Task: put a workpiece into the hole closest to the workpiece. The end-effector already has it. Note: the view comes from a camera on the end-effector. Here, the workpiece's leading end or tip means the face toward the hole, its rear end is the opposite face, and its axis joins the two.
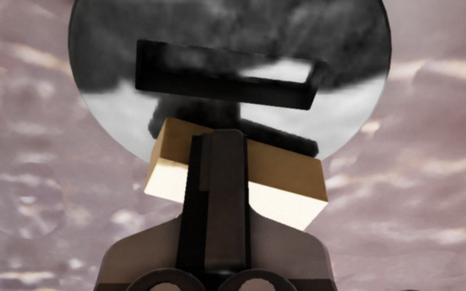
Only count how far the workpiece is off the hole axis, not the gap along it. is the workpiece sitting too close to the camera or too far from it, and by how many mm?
too far from the camera, 22.0 mm
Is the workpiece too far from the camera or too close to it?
Too far from the camera, by 22.0 mm.
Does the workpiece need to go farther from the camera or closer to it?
Closer to the camera, by 22.0 mm.
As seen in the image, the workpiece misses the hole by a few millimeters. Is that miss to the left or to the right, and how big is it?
To the right, 3.0 mm
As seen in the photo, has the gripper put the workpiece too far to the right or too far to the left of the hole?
It has put it too far to the right.
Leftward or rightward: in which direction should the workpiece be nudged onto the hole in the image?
Leftward
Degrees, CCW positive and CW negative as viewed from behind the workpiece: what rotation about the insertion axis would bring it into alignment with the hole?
13.6°
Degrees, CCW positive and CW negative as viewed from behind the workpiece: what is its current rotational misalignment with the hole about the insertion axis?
-13.6°
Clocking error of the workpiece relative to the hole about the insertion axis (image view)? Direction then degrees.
CW 13.6 deg
